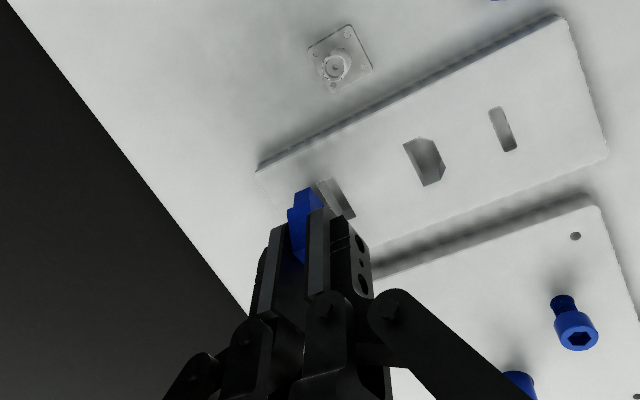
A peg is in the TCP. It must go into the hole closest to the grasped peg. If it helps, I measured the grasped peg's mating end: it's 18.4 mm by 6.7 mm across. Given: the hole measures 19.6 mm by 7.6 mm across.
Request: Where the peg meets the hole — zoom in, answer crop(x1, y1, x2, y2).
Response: crop(250, 150, 380, 280)
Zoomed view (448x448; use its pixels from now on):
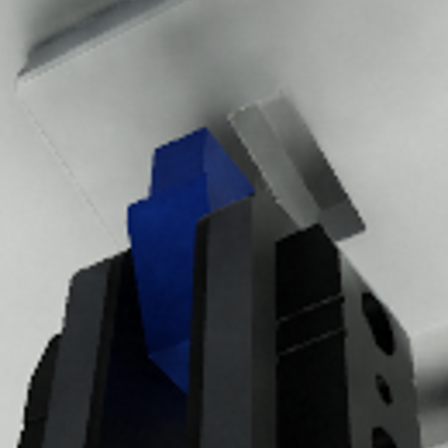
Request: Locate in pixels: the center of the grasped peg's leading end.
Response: [223, 192]
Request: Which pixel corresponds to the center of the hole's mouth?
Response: [298, 173]
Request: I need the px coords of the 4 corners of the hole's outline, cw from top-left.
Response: [227, 116], [285, 89], [368, 229], [310, 253]
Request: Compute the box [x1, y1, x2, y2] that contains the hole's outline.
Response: [227, 89, 368, 253]
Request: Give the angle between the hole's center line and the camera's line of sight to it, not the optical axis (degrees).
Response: 28
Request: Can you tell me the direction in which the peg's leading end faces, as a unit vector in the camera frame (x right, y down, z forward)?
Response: [0.03, -0.67, 0.74]
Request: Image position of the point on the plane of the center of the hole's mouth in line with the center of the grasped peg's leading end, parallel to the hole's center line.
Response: [230, 173]
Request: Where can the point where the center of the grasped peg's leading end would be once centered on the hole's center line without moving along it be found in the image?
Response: [293, 192]
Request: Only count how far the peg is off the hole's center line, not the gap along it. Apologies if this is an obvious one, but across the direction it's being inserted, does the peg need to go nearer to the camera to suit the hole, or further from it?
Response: nearer
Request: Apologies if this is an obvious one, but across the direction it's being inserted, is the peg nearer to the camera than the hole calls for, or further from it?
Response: further
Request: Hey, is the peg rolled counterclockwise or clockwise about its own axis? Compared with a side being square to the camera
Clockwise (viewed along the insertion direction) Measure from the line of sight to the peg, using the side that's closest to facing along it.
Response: Counterclockwise
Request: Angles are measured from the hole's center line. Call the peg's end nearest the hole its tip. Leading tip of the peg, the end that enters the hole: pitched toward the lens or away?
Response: Toward the lens
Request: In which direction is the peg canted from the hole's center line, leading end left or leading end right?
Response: Left
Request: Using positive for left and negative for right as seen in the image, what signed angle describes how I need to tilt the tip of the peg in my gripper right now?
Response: -11°
